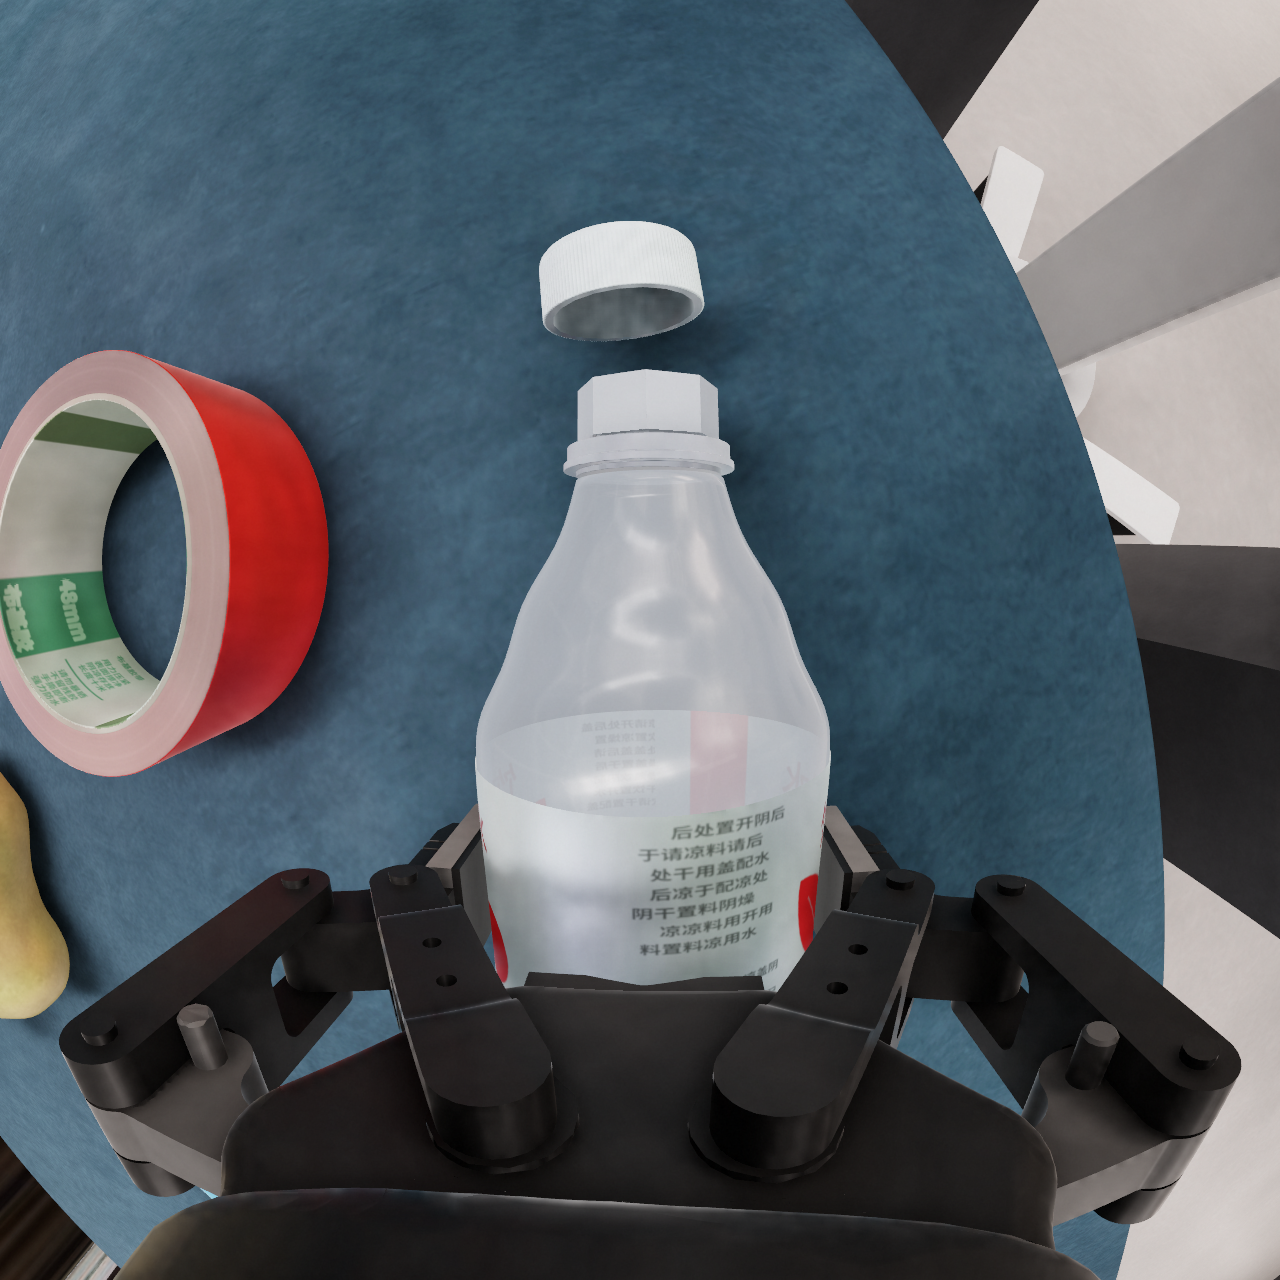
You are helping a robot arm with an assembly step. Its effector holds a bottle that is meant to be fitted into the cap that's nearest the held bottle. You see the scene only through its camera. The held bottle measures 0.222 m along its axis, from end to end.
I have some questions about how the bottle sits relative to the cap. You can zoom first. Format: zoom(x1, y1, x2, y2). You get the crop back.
zoom(300, 200, 970, 870)
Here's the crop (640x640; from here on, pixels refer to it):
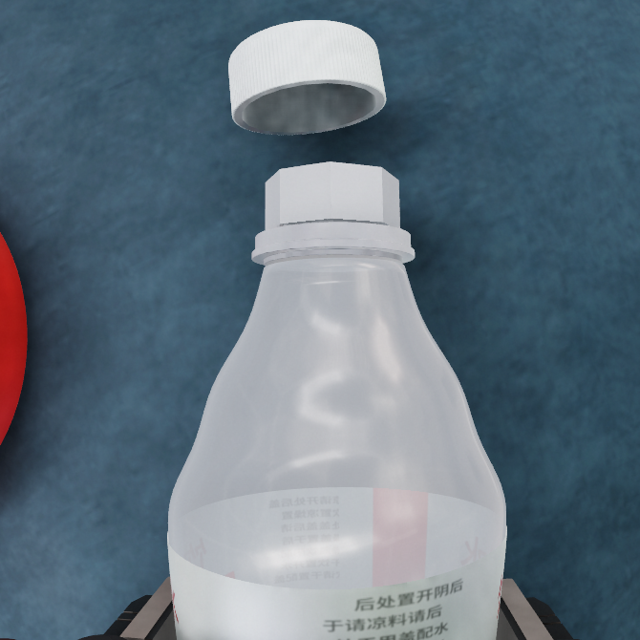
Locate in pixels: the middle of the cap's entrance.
(309, 109)
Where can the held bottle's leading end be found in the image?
(331, 180)
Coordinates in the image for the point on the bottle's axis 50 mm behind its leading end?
(335, 430)
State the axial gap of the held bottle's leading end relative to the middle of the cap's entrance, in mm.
16.3 mm
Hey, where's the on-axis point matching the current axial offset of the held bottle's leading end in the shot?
(318, 183)
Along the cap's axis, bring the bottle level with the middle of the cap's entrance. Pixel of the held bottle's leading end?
(322, 105)
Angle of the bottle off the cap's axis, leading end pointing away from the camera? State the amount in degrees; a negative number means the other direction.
0.7
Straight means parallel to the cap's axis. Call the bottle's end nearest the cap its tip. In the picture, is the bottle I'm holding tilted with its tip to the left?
No
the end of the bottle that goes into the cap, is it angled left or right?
right
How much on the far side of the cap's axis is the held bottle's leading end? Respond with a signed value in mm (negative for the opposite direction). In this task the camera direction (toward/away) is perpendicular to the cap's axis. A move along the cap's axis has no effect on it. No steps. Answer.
-1.8
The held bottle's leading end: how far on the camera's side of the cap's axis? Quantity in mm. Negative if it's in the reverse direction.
1.8
